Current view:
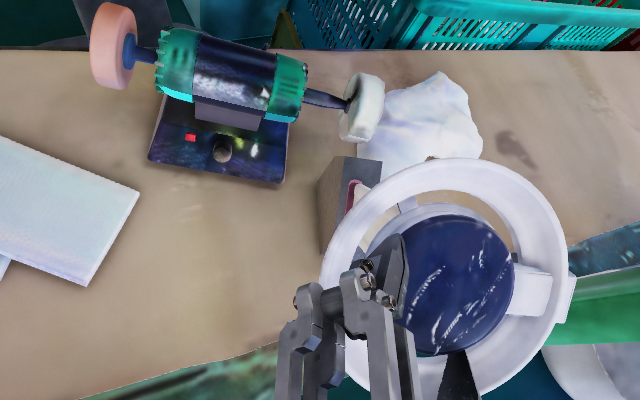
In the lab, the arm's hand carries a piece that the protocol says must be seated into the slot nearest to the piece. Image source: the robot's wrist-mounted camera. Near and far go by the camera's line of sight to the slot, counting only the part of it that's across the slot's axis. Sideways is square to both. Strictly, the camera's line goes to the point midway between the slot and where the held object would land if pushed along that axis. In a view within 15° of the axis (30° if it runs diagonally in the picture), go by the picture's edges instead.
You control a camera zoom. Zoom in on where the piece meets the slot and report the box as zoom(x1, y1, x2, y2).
zoom(340, 140, 500, 300)
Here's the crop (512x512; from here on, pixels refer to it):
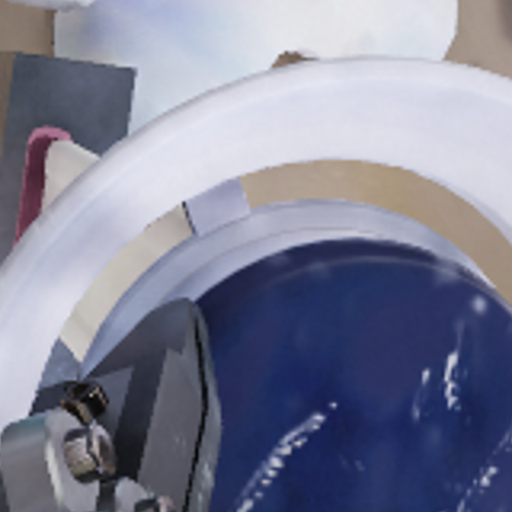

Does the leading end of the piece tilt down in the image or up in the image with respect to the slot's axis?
Up

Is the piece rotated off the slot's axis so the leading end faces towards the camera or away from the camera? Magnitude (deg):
5° away

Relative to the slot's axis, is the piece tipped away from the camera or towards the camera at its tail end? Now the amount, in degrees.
5° towards

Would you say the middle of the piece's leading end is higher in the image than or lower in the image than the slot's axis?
Higher

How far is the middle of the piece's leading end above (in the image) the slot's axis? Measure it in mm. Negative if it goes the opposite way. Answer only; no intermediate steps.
2

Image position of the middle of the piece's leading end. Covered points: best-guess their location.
x=51, y=221

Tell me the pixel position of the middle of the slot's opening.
x=39, y=222

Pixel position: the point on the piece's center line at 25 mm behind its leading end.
x=71, y=238

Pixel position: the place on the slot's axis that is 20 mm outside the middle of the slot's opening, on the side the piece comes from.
x=61, y=231

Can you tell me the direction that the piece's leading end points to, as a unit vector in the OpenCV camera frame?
[-0.14, -0.18, 0.97]

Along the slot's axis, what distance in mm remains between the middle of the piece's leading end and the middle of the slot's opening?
Unclear from this far: probably 0 to 22 mm. A closer look would settle it.

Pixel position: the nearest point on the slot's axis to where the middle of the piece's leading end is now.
x=43, y=223

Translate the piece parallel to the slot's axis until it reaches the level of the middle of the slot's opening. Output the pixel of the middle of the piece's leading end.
x=47, y=219
